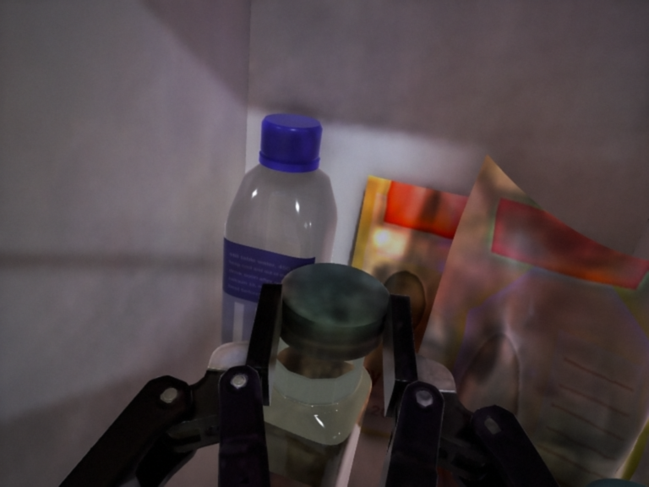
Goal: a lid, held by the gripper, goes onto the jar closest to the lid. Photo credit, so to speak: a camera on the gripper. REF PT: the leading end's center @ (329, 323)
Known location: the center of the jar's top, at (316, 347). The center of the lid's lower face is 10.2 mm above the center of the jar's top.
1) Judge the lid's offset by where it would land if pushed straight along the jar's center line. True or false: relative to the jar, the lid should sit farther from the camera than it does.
False
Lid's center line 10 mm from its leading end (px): (333, 303)
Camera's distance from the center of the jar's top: 19.4 cm
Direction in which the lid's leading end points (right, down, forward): [-0.13, 0.88, 0.45]
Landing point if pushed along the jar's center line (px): (326, 343)
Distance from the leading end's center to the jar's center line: 5.1 mm
